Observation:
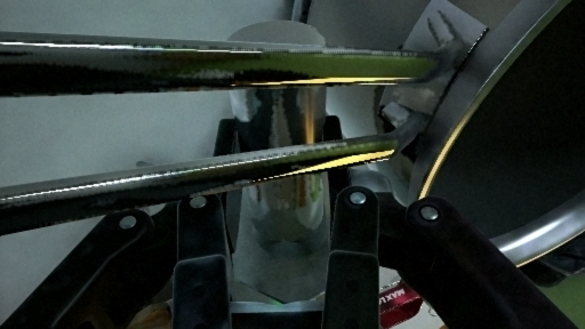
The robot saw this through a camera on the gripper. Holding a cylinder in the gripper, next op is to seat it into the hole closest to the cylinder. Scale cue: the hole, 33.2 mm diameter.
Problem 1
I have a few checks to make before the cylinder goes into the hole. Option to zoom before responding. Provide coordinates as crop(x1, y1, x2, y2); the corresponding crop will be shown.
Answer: crop(100, 0, 410, 310)
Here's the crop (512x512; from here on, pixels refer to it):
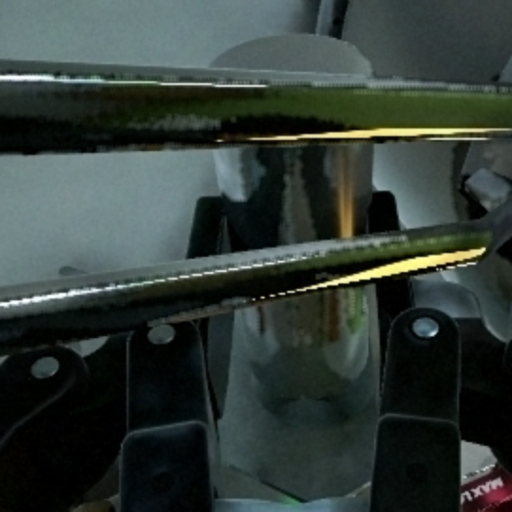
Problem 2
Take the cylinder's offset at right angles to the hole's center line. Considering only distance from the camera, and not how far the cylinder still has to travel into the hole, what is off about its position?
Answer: It is too far from the camera
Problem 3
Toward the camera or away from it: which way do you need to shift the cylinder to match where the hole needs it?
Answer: Toward
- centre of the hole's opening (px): (313, 374)
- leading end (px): (307, 350)
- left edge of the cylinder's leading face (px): (247, 350)
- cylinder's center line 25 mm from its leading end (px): (303, 285)
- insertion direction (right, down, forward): [-0.04, 0.71, 0.70]
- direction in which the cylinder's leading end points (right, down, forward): [0.03, 0.71, 0.70]
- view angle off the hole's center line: 37 deg
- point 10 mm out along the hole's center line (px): (315, 350)
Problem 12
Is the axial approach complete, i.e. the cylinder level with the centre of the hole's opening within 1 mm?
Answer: no
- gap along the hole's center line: 5.1 mm
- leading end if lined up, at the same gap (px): (314, 362)
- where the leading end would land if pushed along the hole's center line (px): (307, 362)
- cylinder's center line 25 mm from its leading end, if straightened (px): (311, 285)
